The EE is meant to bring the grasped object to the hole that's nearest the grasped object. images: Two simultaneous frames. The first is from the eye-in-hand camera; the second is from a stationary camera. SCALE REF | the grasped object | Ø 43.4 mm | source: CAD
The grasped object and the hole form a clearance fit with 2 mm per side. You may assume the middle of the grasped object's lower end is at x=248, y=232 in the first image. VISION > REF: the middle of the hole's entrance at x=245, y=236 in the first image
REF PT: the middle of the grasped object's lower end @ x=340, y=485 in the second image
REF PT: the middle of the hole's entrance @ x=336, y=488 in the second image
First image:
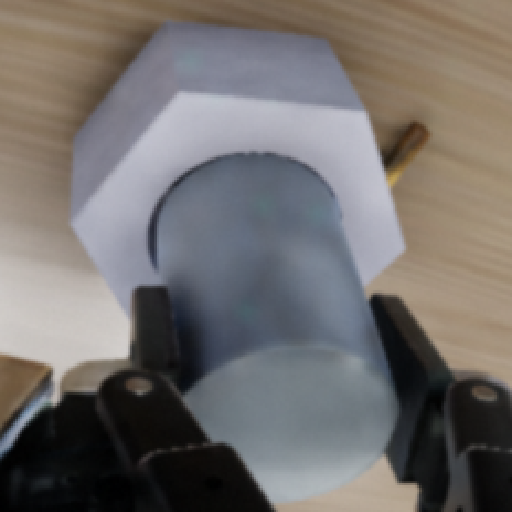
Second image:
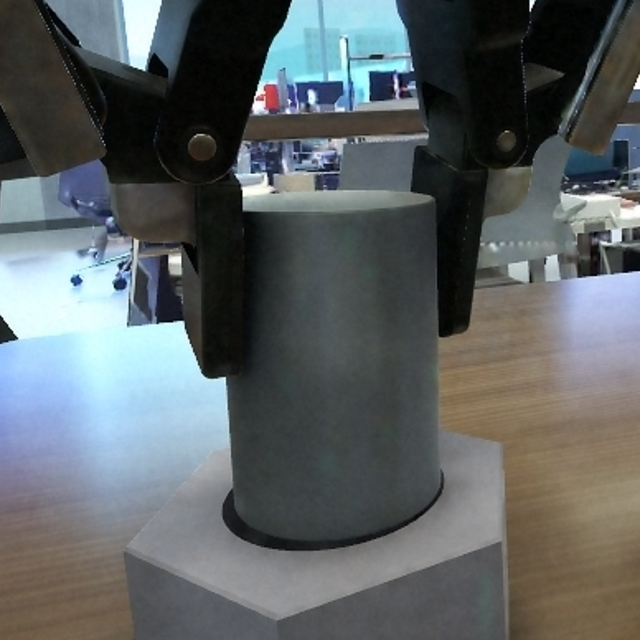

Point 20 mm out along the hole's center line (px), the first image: x=258, y=291
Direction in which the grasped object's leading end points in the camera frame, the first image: [0.03, -0.68, 0.73]
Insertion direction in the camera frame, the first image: [0.00, -0.69, 0.72]
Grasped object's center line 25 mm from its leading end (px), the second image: x=335, y=374
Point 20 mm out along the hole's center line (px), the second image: x=329, y=401
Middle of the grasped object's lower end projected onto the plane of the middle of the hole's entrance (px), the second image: x=341, y=493
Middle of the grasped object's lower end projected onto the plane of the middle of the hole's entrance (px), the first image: x=247, y=227
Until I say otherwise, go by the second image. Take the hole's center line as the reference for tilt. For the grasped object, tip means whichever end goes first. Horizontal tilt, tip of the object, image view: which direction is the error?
Left
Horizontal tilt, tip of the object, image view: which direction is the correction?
Right
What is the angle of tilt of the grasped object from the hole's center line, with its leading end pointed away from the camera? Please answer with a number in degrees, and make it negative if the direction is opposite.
0
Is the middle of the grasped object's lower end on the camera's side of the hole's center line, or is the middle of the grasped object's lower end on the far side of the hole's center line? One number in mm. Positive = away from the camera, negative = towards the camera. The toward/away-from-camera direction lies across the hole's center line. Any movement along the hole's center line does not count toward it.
-3
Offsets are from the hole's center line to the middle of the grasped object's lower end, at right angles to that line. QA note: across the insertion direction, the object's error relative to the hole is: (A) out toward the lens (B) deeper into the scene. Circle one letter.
A
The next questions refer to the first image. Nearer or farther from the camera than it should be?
nearer
